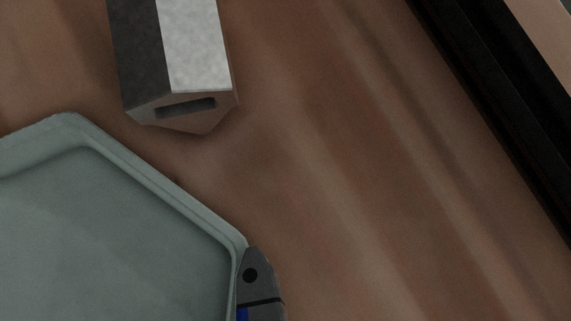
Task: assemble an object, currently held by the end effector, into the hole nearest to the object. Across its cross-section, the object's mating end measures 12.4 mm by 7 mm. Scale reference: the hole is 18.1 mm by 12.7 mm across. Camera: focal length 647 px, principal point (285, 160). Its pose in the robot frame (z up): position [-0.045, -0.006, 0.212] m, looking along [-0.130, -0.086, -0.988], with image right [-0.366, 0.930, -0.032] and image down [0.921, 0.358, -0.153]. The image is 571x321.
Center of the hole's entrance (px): (184, 108)
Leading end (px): (254, 249)
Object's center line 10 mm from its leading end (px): (257, 285)
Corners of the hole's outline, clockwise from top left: (146, 109), (213, 96), (219, 107), (157, 120)
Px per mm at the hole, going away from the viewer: 1.0
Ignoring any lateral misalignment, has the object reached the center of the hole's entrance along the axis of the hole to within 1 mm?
No
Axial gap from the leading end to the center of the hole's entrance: 41.3 mm
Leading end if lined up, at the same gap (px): (211, 258)
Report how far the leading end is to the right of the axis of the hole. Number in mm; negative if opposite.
11.5
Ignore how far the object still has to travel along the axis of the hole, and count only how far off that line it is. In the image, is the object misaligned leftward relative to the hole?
No
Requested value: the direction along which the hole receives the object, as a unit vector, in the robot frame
[-0.84, -0.54, 0.00]
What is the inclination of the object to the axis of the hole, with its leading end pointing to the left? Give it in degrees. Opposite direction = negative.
-5
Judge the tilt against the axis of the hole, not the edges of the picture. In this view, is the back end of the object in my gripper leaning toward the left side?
Yes
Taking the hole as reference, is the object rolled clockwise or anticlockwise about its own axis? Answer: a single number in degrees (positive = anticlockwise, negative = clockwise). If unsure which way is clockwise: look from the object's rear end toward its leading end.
7
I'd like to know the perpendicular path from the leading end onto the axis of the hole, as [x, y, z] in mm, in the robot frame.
[6.2, -9.6, 1.0]
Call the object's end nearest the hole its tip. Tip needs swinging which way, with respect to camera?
Toward the camera.
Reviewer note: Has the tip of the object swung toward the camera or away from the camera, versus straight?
The tip has swung 18° away from the camera.
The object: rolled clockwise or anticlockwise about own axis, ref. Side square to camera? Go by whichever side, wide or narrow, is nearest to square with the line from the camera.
Anticlockwise
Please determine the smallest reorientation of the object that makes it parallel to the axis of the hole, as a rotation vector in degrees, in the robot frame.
[-10, 16, 3]
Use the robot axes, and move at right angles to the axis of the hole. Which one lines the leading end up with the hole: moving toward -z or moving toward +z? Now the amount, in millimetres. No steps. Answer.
1.0 mm +z
